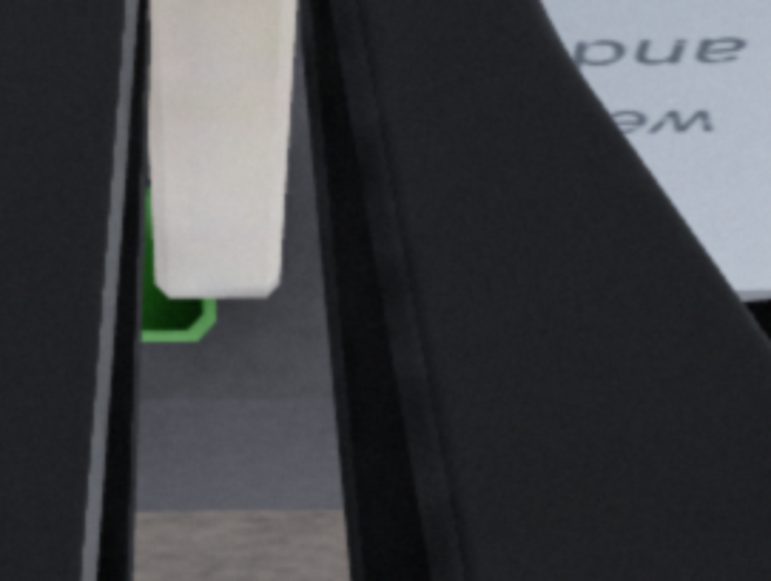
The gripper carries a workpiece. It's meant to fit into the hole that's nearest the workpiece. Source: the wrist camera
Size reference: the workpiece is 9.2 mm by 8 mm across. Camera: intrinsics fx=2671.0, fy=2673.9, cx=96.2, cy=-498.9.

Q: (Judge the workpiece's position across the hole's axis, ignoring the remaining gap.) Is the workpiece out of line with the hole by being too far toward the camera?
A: Yes
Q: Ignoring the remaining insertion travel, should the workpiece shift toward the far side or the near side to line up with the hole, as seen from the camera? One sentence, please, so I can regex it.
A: It should shift toward the far side.
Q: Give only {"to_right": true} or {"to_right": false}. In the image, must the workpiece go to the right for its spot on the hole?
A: {"to_right": false}
